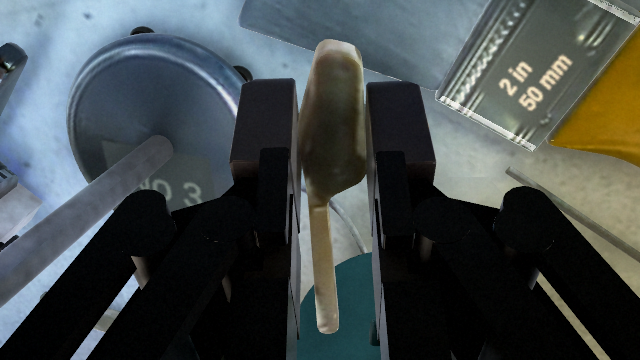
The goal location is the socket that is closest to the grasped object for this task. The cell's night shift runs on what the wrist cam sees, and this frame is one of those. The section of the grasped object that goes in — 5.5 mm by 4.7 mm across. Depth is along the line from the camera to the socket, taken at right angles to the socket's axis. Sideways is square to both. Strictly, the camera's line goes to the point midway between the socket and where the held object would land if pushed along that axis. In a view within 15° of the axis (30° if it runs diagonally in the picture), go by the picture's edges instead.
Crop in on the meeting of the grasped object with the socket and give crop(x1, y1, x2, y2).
crop(230, 170, 420, 360)
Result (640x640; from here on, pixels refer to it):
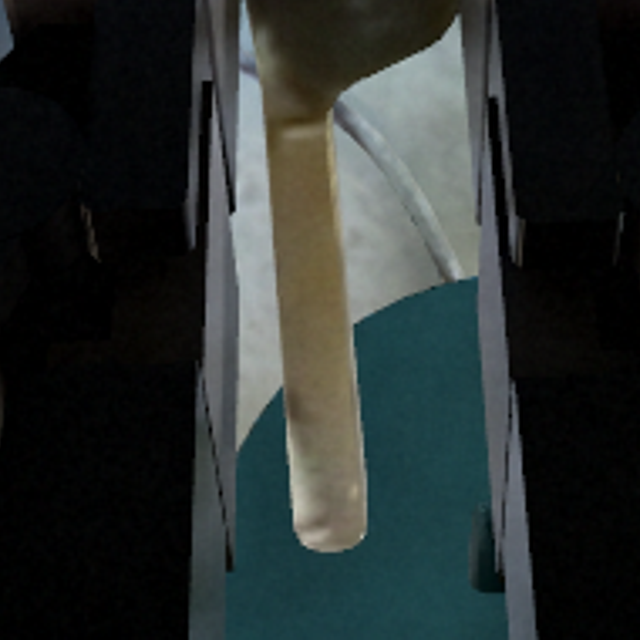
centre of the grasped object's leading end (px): (331,523)
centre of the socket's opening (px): (512,546)
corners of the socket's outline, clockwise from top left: (472,499), (559,500), (554,595), (465,592)
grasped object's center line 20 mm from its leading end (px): (315,308)
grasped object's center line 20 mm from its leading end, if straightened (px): (256,379)
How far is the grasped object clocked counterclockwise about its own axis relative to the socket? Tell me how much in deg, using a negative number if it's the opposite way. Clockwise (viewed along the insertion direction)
+9
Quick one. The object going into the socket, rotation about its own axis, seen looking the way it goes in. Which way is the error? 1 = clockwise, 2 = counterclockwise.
2
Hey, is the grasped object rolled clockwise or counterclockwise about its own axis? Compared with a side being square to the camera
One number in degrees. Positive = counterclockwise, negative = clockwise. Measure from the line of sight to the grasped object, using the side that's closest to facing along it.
-3
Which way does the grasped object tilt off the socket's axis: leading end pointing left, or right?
left
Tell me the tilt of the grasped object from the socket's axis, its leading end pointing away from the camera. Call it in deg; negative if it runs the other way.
-10
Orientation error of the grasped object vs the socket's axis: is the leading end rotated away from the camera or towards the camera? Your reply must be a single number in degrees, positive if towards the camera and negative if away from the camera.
+10
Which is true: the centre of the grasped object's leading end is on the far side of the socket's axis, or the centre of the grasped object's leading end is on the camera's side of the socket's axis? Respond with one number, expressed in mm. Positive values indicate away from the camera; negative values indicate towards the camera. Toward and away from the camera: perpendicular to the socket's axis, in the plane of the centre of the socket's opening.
-7.0
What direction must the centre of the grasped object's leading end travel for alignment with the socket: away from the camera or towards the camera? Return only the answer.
away
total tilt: 17°
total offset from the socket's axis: 13.2 mm
